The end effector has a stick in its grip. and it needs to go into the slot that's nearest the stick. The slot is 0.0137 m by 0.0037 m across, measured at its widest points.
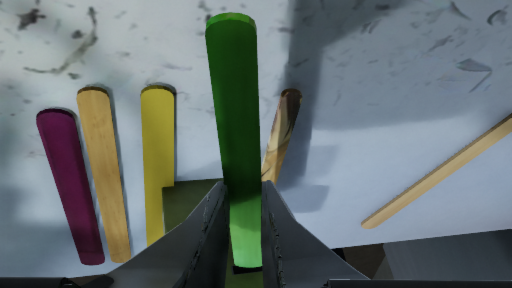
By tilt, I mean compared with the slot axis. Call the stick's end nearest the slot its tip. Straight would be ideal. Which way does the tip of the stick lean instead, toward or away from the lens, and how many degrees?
Away from the lens, 7°
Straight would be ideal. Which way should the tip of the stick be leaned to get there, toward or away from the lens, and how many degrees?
Toward the lens, 7°
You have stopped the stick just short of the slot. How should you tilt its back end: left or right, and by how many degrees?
Right, 7°
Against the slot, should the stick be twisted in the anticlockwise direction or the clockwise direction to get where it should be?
anticlockwise
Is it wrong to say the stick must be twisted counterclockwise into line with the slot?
No
